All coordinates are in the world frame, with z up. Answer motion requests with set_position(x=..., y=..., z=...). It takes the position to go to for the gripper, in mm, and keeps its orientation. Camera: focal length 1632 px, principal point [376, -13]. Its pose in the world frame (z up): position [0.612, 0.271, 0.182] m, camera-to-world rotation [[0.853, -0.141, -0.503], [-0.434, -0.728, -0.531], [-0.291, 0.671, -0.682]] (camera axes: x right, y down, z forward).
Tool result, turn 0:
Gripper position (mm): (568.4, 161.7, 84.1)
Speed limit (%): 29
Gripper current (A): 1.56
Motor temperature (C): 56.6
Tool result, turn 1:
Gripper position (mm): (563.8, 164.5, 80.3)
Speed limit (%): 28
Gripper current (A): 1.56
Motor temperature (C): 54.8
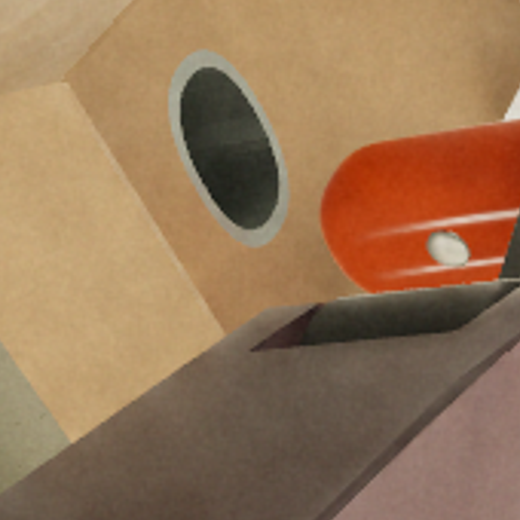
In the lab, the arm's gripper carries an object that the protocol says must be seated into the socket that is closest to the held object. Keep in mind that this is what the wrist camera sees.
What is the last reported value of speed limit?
28%
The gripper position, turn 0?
(568.4, 161.7, 84.1)
